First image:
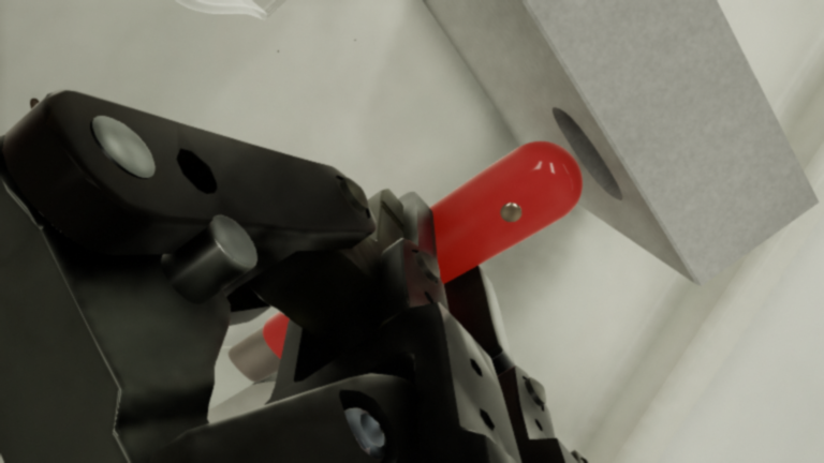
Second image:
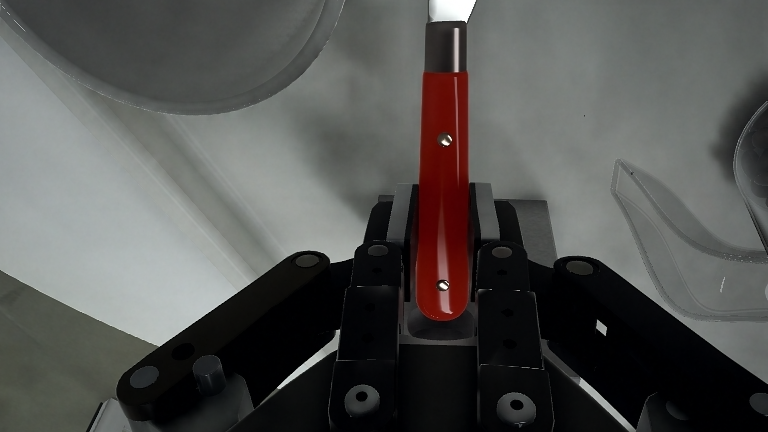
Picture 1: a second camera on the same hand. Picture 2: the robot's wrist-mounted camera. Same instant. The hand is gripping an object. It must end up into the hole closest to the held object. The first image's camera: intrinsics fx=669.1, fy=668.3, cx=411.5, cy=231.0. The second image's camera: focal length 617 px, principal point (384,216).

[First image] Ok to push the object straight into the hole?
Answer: Not yet. Tilt the object's tail end 5° down in the image and 16° towards the camera, pivoting on its leading end. Then push it straight in.
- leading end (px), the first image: (576,160)
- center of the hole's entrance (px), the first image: (586,154)
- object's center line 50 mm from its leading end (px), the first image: (391,273)
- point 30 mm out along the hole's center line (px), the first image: (472,238)
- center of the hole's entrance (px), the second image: (441,323)
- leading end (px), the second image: (441,317)
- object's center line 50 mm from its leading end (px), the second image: (443,185)
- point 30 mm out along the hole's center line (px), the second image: (444,263)
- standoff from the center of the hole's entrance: 2.6 mm
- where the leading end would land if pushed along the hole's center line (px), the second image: (441,322)
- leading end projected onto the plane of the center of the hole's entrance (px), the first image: (586,153)
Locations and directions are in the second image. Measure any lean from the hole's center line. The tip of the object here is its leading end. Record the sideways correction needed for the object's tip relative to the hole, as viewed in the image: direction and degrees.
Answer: Left, 2°
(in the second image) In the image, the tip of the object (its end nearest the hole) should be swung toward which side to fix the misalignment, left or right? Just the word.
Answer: left
